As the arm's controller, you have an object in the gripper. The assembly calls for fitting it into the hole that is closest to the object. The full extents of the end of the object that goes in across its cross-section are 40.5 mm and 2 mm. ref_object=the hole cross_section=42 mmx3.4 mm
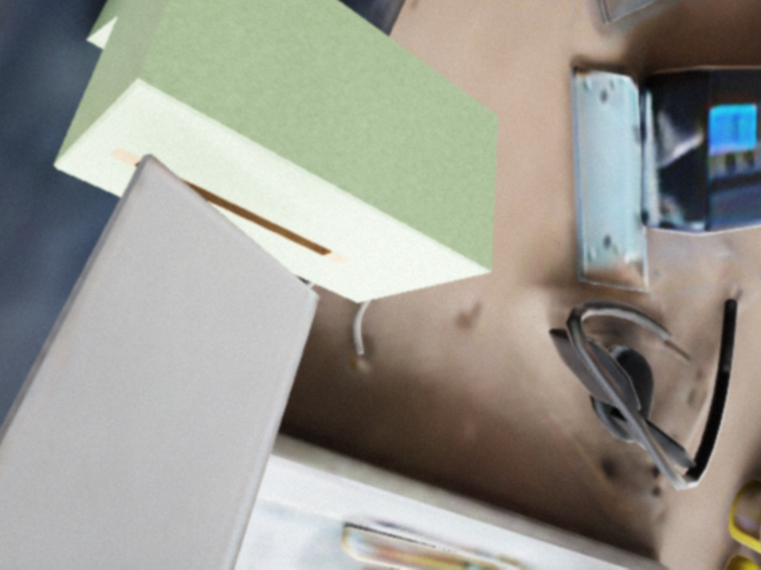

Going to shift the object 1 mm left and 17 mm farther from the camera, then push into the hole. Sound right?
Not yet. Tilt the object's back end 6.7° right, pivoting on its leading end. Roll it 14.4° counterclockwise, as seen from its back end. Then make that move, and guide it straight in.
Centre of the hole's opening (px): (240, 211)
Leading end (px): (242, 228)
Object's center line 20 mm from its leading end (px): (194, 353)
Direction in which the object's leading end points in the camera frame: [0.29, -0.83, 0.48]
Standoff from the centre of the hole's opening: 10 mm
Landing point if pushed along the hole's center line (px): (257, 171)
